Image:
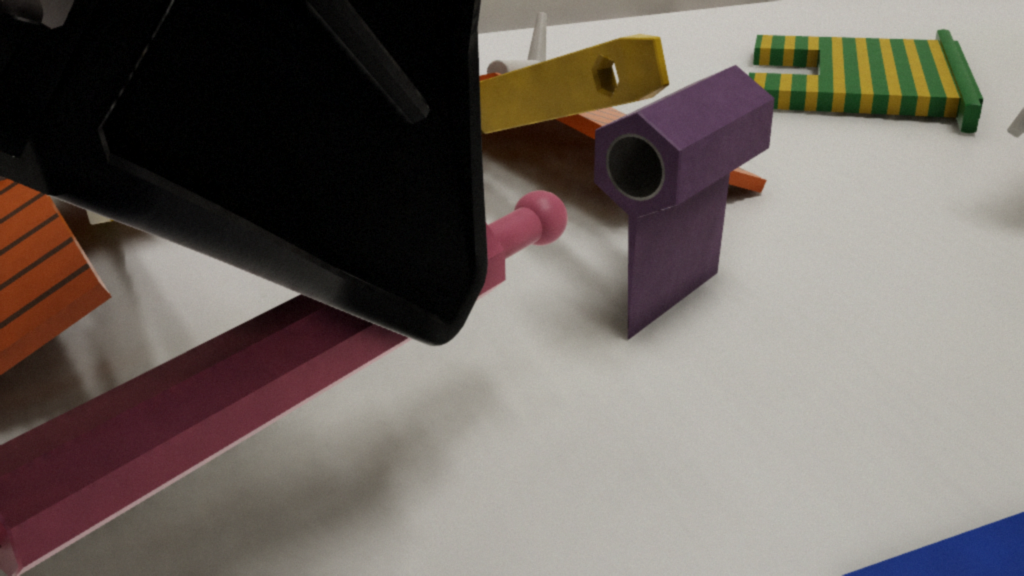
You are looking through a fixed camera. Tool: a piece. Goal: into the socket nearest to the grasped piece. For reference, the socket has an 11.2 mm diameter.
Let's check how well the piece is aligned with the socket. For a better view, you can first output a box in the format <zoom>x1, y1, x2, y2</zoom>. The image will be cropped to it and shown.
<zoom>410, 10, 690, 290</zoom>
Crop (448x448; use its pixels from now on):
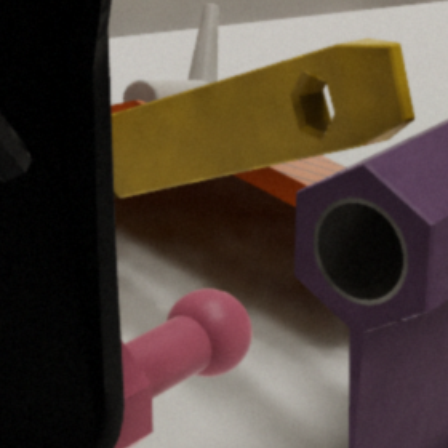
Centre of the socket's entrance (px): [359, 251]
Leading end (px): [234, 318]
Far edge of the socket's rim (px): [324, 270]
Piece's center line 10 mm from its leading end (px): [174, 351]
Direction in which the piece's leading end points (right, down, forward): [0.63, -0.38, 0.68]
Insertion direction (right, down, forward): [0.63, -0.38, 0.68]
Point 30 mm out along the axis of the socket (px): [192, 343]
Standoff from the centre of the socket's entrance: 21 mm
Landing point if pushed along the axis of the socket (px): [344, 258]
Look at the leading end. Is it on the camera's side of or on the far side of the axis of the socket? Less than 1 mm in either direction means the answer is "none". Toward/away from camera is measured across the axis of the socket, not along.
Far side
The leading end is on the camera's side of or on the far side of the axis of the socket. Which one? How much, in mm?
Far side, 2 mm
